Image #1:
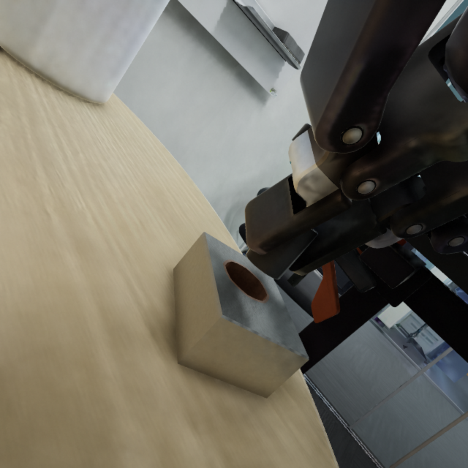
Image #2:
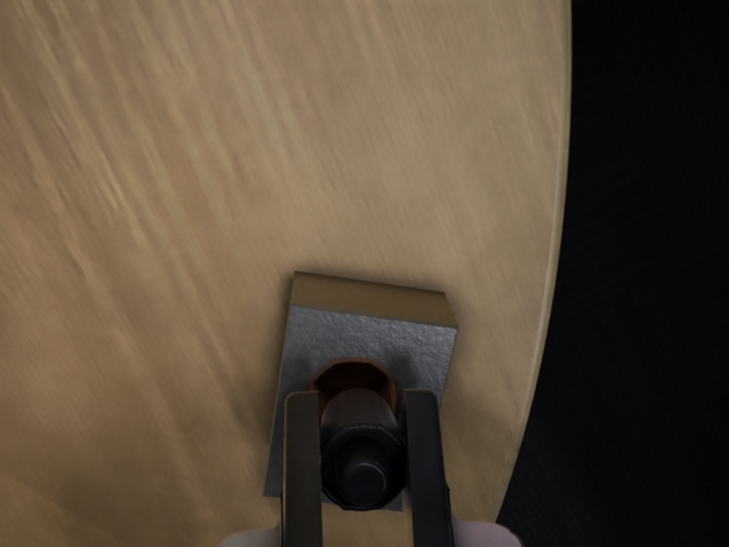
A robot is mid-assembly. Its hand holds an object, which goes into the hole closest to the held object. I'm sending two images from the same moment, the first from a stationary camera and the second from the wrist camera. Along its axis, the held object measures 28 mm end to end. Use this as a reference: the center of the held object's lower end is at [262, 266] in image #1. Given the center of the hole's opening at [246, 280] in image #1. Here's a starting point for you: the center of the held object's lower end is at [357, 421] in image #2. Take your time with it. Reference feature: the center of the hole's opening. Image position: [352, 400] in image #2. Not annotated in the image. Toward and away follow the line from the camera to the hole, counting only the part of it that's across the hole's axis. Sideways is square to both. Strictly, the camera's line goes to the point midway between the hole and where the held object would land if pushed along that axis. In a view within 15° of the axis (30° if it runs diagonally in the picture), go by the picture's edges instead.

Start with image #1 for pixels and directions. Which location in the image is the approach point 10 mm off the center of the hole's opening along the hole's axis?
[263, 262]

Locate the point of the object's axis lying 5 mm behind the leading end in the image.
[270, 256]

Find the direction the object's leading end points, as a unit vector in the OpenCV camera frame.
[-0.58, 0.80, 0.17]

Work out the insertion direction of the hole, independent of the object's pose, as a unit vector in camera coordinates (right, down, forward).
[-0.62, 0.73, 0.29]

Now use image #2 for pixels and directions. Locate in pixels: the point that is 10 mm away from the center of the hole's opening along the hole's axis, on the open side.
[354, 423]

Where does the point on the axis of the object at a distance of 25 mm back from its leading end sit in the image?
[363, 474]

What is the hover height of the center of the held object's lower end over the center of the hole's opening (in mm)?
8.4 mm

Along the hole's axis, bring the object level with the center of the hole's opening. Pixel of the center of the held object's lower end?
[356, 402]

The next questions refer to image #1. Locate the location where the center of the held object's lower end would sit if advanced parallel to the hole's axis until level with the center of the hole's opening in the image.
[248, 281]

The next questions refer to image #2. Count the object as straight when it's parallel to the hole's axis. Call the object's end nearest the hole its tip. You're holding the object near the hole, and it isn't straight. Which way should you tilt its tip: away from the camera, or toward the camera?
toward

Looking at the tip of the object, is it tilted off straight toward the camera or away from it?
Away

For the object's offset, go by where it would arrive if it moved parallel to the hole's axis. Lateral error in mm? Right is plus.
0.7 mm

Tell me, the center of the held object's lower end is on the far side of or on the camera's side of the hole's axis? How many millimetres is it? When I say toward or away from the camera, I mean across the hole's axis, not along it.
Far side, 0.5 mm

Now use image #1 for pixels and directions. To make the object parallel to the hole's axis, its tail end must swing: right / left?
Right

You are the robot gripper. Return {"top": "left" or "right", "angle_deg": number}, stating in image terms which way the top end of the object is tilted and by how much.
{"top": "left", "angle_deg": 5}
